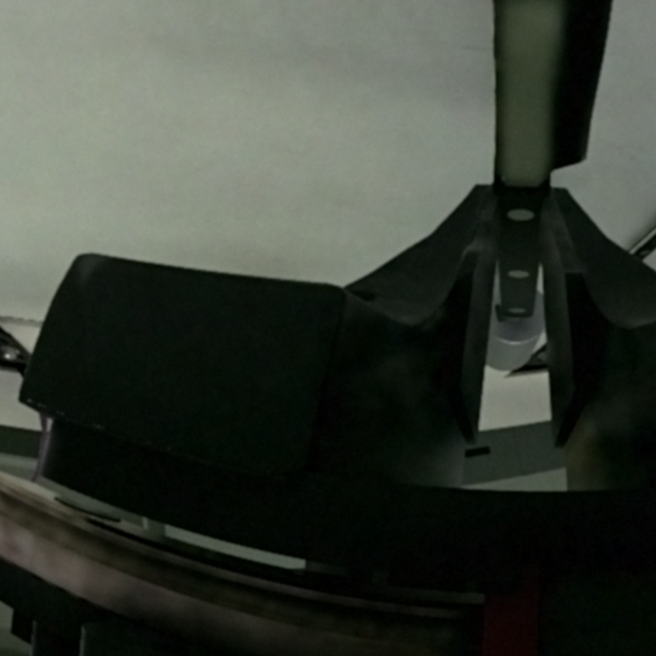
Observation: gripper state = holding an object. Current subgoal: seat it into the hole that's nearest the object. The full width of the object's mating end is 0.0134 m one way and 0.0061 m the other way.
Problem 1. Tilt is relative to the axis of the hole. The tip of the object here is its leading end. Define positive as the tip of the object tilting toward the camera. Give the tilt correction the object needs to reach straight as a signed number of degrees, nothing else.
8
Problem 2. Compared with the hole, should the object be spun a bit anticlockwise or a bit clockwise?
anticlockwise
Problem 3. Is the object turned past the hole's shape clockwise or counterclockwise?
clockwise
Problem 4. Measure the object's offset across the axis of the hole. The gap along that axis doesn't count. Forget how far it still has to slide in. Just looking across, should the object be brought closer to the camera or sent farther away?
farther away
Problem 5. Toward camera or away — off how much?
1.2 mm toward the camera.
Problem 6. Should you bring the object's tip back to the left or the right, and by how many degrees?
The left, 4°
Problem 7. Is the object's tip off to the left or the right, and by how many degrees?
The right, 4°
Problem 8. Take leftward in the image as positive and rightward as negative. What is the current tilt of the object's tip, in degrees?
-4°
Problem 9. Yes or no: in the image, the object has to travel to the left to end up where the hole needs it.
Yes
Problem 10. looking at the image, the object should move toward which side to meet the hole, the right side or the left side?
the left side
